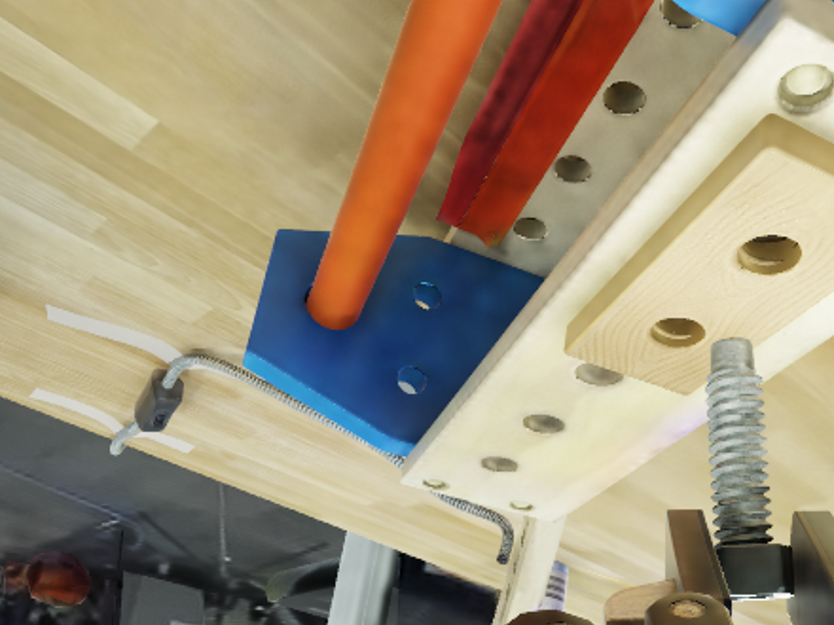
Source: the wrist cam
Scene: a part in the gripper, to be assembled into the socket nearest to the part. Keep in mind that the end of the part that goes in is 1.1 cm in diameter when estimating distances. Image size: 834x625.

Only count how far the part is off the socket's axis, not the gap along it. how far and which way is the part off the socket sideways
7.4 mm left
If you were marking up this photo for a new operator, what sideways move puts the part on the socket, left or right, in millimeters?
Right, 7.4 mm
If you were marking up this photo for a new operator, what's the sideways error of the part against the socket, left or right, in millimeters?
Left, 7.4 mm
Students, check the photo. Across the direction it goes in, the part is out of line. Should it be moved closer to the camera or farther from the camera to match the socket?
Farther
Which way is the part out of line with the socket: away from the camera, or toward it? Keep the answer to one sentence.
It is out of line toward the camera.
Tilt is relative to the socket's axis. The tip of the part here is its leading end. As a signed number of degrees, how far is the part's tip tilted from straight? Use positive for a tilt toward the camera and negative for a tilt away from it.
+13°
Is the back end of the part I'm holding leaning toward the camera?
No.
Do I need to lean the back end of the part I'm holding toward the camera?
Yes.
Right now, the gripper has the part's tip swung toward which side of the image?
Left
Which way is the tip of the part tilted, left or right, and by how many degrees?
Left, 5 degrees
